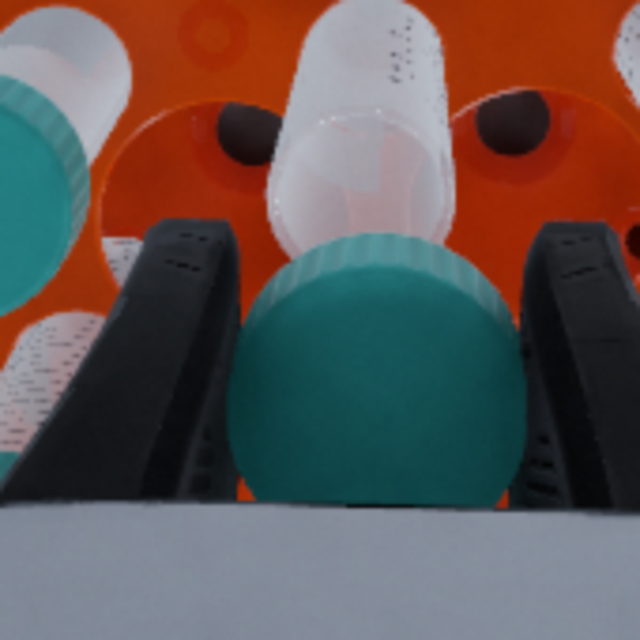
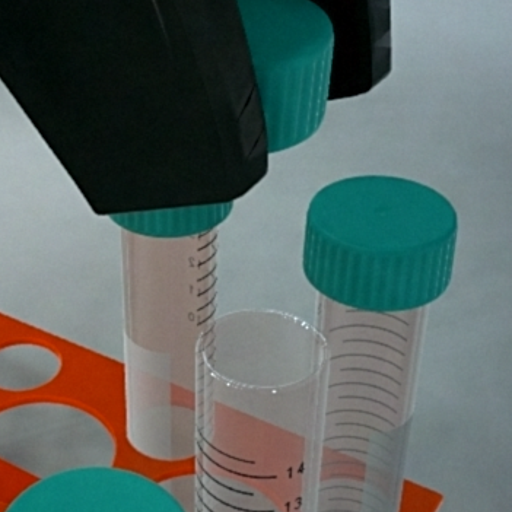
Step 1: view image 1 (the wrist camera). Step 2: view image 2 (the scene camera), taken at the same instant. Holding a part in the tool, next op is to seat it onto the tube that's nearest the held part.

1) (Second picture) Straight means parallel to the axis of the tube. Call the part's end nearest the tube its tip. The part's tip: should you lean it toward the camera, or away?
toward

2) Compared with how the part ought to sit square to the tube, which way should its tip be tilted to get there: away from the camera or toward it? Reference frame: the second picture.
Toward it

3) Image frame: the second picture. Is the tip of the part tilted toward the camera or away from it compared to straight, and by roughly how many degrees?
Away from the camera, 2°

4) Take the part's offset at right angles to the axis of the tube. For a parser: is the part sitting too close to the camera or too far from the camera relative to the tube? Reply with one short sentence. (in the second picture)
It is too far from the camera.

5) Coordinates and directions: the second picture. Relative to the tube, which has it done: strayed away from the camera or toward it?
away

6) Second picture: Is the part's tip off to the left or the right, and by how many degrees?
The left, 3°

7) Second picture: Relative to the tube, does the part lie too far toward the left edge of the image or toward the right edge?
It lies too far toward the left edge.

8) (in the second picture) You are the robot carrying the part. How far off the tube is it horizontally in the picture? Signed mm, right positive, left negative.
-5.2 mm
